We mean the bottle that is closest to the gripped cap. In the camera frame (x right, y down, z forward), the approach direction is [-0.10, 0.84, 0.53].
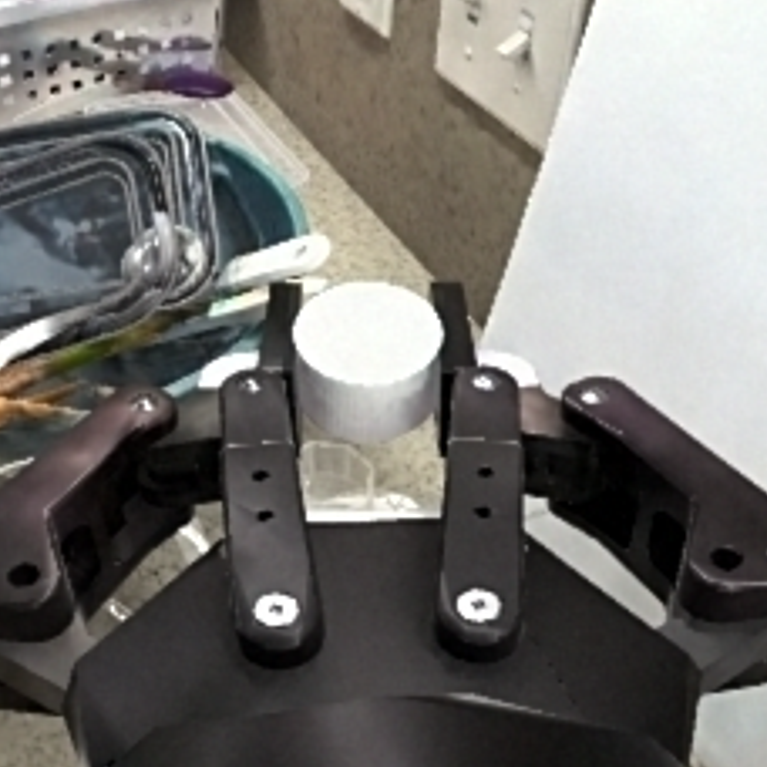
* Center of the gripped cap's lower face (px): x=367, y=387
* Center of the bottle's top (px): x=325, y=478
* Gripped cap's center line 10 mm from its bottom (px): x=367, y=354
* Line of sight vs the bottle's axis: 38.3 degrees
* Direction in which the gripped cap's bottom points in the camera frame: [-0.07, 0.83, 0.56]
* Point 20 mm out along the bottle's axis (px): x=324, y=423
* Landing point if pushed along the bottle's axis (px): x=363, y=487
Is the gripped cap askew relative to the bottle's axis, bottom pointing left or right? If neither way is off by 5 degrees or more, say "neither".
neither
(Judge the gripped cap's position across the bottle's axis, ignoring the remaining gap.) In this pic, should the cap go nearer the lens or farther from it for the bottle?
Farther
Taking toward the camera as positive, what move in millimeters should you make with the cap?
-2.3 mm
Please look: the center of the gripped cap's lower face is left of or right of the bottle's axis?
Right
